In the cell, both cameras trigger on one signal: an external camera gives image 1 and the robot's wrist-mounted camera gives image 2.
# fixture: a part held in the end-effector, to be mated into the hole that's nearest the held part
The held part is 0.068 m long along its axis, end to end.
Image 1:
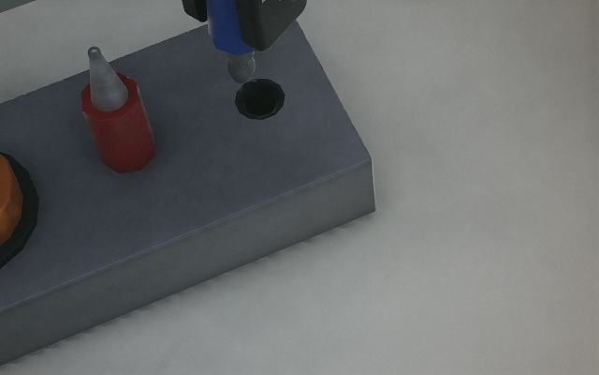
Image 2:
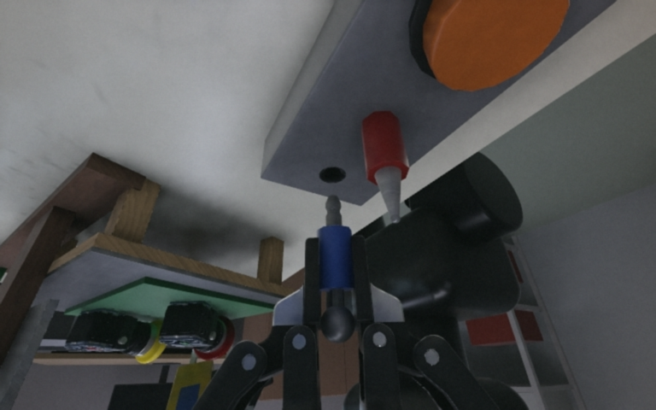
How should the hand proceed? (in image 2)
Swing the part's rear end 8 degrees to the near side, pivoting on its leading end. Shift the part 5.9 mm to the far side. Then slide it straight in.
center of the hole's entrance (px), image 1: [259, 99]
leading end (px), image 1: [241, 77]
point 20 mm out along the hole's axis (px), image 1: [252, 59]
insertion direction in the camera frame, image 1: [0.09, 0.52, 0.85]
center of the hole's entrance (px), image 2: [332, 175]
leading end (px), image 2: [332, 196]
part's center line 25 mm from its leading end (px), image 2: [334, 244]
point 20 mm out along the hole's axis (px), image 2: [333, 205]
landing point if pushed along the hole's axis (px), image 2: [331, 168]
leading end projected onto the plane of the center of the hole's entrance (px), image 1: [248, 113]
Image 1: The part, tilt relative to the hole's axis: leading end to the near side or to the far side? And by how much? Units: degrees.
6 degrees to the near side
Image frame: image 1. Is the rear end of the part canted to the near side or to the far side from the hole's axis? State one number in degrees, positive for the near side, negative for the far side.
-6
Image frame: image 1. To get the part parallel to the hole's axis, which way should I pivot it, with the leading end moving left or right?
right
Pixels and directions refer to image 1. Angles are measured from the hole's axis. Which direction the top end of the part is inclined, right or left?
It is inclined to the right.
